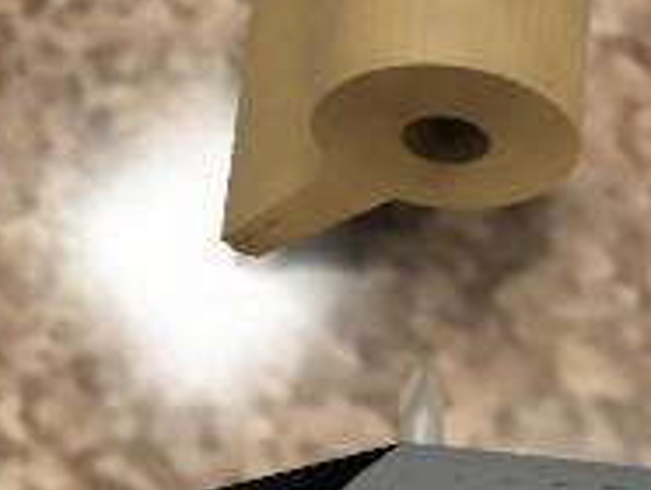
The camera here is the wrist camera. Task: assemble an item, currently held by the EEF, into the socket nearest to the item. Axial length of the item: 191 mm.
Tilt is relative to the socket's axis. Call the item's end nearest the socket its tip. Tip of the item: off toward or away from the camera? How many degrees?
Away, 17°

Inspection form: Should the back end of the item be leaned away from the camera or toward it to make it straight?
The back end should be leaned 17° away from the camera.

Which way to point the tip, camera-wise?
Toward the camera.

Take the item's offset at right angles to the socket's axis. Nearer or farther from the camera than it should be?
farther

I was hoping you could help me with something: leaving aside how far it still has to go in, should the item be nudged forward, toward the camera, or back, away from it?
forward

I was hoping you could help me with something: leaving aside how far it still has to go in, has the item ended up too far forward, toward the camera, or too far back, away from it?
back
